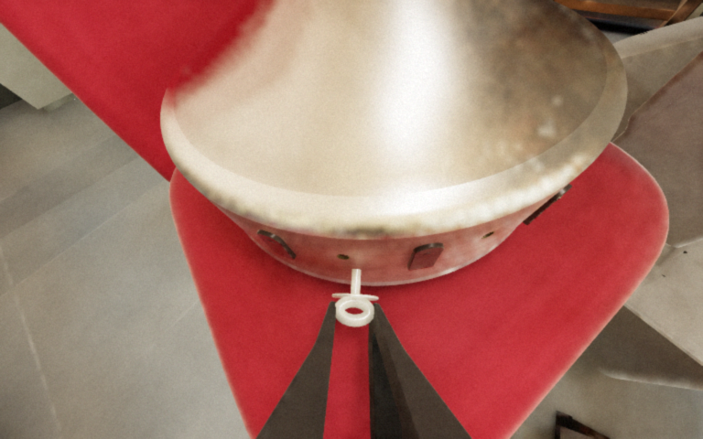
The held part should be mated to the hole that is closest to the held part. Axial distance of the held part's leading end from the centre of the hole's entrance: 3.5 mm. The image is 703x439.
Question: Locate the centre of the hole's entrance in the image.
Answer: [343, 257]
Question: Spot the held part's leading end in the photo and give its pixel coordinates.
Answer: [356, 269]
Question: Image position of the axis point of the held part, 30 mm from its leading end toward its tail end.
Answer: [353, 323]
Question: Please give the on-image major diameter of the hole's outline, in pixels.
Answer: 11 px
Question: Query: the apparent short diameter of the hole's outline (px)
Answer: 3 px
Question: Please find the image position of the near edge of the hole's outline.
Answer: [343, 255]
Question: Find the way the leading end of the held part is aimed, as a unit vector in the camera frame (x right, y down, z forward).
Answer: [0.06, -0.91, 0.40]
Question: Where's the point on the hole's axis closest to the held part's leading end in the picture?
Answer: [342, 263]
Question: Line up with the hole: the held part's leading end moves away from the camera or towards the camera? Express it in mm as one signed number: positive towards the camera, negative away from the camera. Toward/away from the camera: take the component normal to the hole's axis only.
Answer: 9
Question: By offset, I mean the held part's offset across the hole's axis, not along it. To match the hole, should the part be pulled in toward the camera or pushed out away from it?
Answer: Pulled in
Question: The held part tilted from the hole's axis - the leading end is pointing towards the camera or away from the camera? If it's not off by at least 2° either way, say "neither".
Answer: Towards
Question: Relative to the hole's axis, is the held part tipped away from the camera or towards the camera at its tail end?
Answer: Away
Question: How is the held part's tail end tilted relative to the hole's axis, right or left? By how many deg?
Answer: Right, 4°
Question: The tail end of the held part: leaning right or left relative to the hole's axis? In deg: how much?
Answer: Right, 4°
